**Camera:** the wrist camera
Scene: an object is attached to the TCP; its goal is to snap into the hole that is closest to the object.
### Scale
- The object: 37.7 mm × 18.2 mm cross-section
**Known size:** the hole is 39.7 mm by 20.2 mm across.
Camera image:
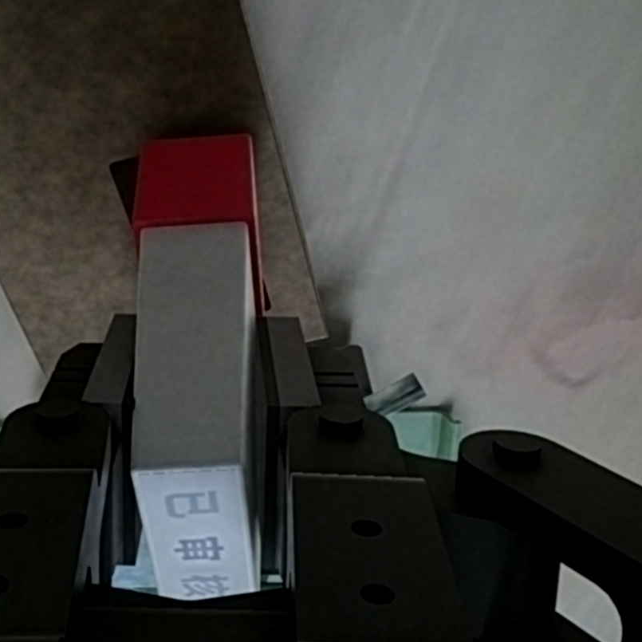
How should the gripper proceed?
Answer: Tilt the object's tail end 3.6 degrees right and 4.8 degrees closer to the camera, pivoting on its leading end. Turn it 9.7 degrees counterclockwise, as seen from its tail end. Move the object 2.4 mm left and 6.0 mm farther from the camera. Then guide it straight in.
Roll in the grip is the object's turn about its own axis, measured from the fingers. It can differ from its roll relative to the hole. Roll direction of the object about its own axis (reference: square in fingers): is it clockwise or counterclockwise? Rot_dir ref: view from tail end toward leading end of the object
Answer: counterclockwise
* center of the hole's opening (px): (194, 240)
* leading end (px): (206, 226)
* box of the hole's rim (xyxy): [107, 134, 272, 333]
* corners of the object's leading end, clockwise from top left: (141, 140), (250, 132), (264, 301), (168, 307)
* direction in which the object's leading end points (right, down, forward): [0.01, -0.62, 0.79]
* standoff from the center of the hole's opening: 4.6 mm
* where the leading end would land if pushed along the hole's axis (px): (205, 212)
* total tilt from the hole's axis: 6.0 degrees
